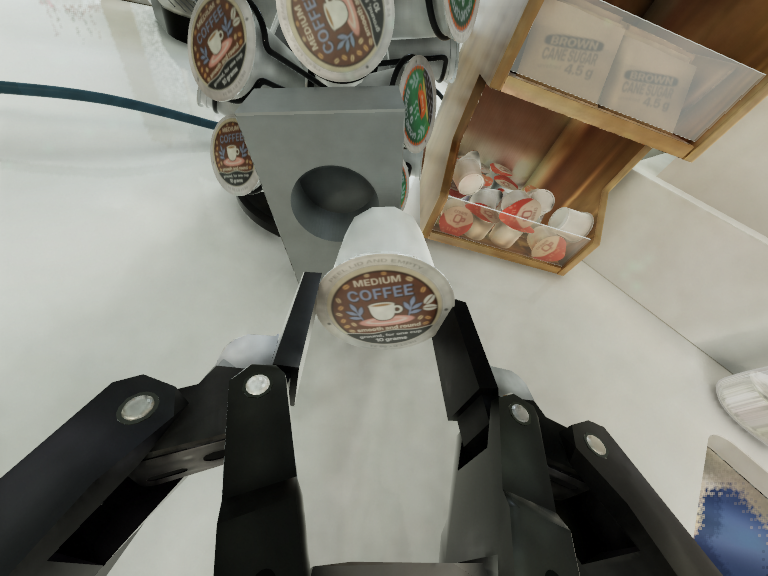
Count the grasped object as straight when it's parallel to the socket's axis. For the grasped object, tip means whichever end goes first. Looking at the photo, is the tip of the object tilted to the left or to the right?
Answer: To the right.
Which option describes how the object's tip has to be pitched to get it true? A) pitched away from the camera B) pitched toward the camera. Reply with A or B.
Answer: B
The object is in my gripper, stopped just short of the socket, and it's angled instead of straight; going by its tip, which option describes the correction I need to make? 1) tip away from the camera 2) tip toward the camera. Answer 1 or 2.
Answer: 2
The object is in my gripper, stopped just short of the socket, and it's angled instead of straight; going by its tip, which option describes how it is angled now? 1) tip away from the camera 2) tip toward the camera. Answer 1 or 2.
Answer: 1
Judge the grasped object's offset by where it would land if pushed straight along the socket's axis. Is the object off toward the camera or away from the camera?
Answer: away from the camera
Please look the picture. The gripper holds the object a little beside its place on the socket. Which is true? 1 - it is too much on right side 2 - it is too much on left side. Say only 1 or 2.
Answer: 1
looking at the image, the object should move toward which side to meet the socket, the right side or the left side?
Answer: the left side
